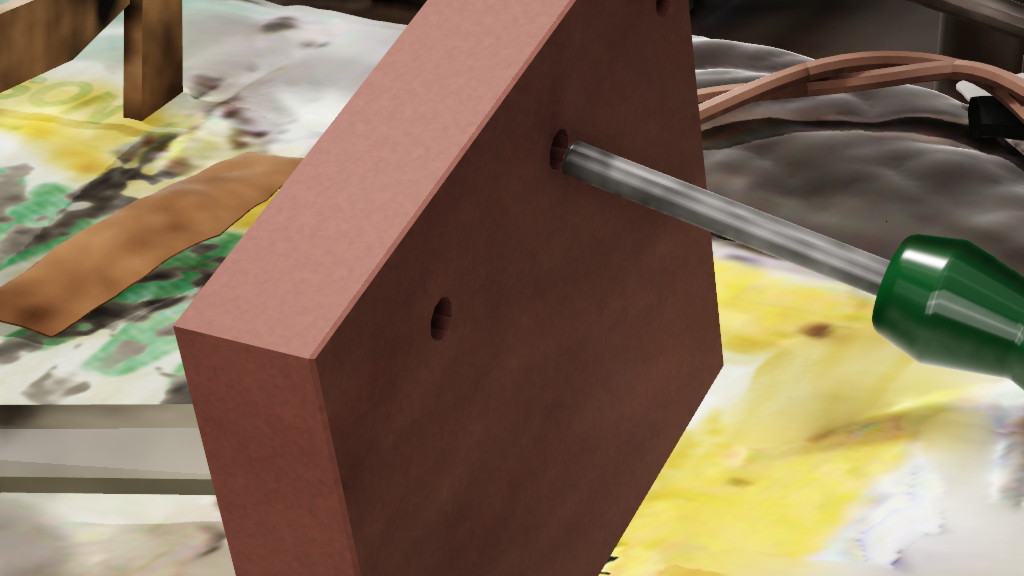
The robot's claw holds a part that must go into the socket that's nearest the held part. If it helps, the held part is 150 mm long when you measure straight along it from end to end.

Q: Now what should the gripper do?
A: Swing the part's back end 9° up in the image and 7° toward the camera, pivoting on its leading end. Shift the part 0.6 mm up in the image and 0.6 mm toward the camera. Then guide it straight in.

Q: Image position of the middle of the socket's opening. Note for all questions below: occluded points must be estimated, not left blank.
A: (558, 149)

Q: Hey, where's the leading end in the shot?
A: (567, 156)

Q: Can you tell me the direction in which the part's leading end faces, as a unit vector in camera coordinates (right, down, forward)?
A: [-0.89, -0.36, 0.27]

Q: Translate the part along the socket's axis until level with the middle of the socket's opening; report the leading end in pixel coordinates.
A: (559, 154)

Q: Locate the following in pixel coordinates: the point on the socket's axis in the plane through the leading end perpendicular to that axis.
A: (567, 151)

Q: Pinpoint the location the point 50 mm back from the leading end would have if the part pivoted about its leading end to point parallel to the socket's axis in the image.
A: (904, 226)

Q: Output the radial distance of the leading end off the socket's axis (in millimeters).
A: 0.9 mm
